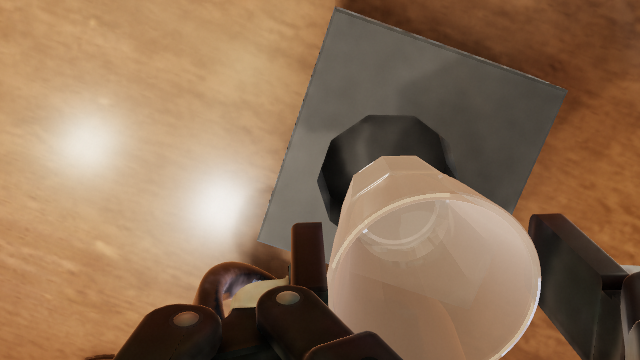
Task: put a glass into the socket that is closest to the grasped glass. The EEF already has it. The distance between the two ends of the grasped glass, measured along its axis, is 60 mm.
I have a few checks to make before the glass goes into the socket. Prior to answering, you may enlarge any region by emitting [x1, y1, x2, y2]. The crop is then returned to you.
[260, 80, 540, 360]
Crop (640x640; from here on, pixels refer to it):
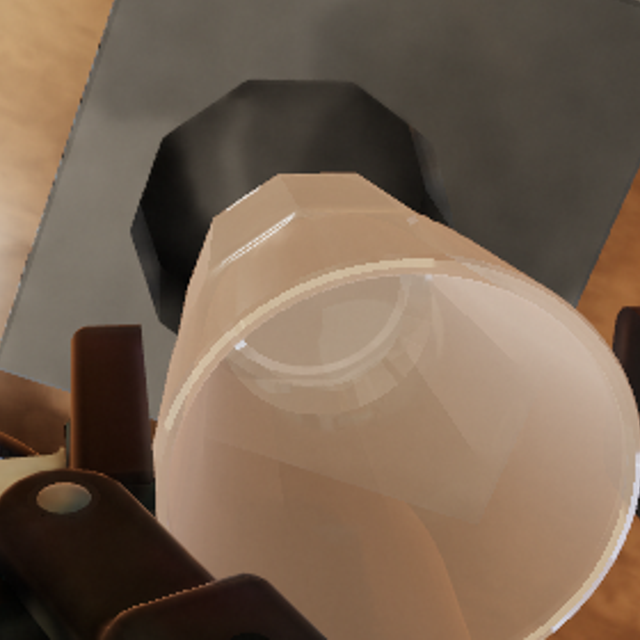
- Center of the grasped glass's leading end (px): (310, 282)
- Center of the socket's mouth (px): (293, 234)
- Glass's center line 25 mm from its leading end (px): (340, 354)
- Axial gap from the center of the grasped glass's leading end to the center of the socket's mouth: 4.0 mm
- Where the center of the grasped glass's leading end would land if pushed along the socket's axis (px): (307, 274)
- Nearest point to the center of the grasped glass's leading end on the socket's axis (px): (295, 241)
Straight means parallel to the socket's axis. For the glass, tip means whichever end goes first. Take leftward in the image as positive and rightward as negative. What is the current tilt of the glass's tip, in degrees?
3°
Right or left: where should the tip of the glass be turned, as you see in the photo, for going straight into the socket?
right
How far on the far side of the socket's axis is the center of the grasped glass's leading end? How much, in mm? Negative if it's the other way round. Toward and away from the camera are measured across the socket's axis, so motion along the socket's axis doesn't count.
6.6
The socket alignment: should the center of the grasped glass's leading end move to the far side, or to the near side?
Near side
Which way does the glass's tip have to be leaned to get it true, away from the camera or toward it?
Away
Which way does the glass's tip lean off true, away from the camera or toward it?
Toward
